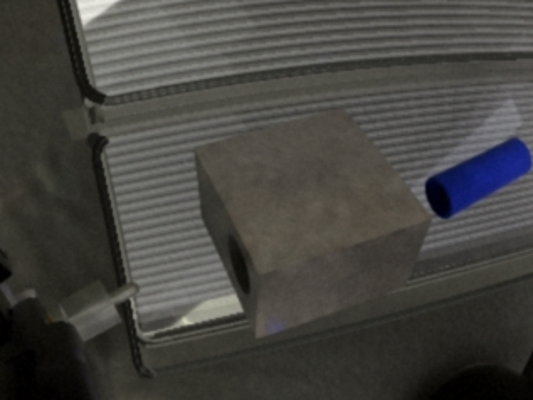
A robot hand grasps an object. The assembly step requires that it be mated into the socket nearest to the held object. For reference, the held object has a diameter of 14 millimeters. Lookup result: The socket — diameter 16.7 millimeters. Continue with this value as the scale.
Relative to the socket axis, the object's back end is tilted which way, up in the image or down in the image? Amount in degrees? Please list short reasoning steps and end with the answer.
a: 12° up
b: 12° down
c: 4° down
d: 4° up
Leading end at (138,285)
10 mm back along its center line: (104,303)
If it were straight, that would be at (101,296)
The difference has a component of 7.7 px down in the image
At about 3.85 px/mm, that's 7.7 / 3.85 = 2.0 mm
Its back end leans asin(2.0 / 10) = 12° that way, so its leading end points up in the image
Answer: b
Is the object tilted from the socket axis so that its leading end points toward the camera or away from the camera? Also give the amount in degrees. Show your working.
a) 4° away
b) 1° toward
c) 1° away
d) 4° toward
If it were straight, the object would be seen about 89° from end-on
It's seen about 85° from end-on
Its back end leans 89 - 85 = 4° toward the camera, so its leading end points away from the camera
Answer: a
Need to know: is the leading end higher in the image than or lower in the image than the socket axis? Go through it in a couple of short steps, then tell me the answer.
Leading end at (138,285), socket at (238,264)
Gap along the axis ≈ 27.6 mm
Pushed straight in, it lands at (238,255)
Its miss has a component of 9.5 px up in the image
Scale that way ≈ 3.78 px/mm
Offset = 9.5 / 3.78 = 2.5 mm
Answer: Higher
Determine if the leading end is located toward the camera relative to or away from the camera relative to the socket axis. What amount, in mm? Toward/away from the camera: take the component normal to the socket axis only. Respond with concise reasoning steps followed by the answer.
Leading end at (138,285), socket at (238,264)
Gap along the axis ≈ 27.6 mm
Pushed straight in, it lands at (238,255)
Its miss has a component of 2.4 px toward the camera
Scale that way ≈ 0.8 px/mm
Offset = 2.4 / 0.8 = 3.0 mm
Answer: Toward, 3.0 mm
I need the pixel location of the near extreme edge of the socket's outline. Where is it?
(245,263)
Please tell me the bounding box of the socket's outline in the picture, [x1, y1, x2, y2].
[227, 235, 249, 294]
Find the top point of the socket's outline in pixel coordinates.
(229,235)
